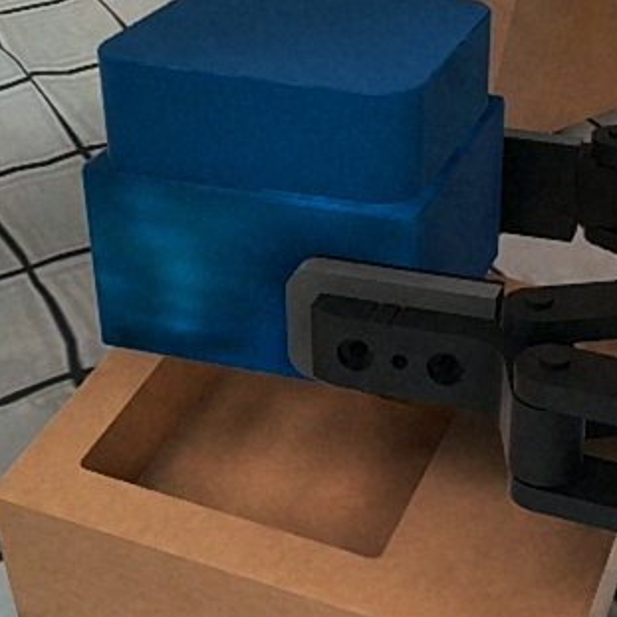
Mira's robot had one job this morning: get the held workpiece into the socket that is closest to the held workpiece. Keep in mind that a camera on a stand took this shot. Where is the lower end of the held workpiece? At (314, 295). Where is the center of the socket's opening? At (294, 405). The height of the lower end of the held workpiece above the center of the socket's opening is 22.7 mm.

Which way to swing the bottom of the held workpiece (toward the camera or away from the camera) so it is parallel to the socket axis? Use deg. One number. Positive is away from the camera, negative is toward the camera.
11
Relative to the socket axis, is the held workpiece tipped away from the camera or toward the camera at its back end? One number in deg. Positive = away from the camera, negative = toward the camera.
11
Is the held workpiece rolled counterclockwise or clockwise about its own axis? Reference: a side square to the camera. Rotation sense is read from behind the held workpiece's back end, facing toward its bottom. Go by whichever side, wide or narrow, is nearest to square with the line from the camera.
Clockwise
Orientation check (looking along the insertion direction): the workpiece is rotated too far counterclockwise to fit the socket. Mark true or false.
True
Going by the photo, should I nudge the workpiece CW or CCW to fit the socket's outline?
Nudge it 3° CW.
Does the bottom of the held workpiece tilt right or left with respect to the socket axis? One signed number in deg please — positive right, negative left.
1
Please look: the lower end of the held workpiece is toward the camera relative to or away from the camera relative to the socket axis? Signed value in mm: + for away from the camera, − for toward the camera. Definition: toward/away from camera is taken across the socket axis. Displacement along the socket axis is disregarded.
9.2
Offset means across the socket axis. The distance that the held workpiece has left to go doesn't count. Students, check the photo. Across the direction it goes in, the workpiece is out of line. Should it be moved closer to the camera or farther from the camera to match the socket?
Closer
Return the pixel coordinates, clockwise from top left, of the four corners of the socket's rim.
(226, 279), (487, 352), (378, 561), (76, 466)
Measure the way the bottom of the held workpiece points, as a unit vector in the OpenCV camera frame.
[-0.05, 0.87, 0.50]
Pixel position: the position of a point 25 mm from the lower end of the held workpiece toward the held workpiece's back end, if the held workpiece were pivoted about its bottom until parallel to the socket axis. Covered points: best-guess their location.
(312, 196)
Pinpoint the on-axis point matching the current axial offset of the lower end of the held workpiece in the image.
(292, 324)
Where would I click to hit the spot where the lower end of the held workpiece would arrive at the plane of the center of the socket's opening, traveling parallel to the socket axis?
(315, 375)
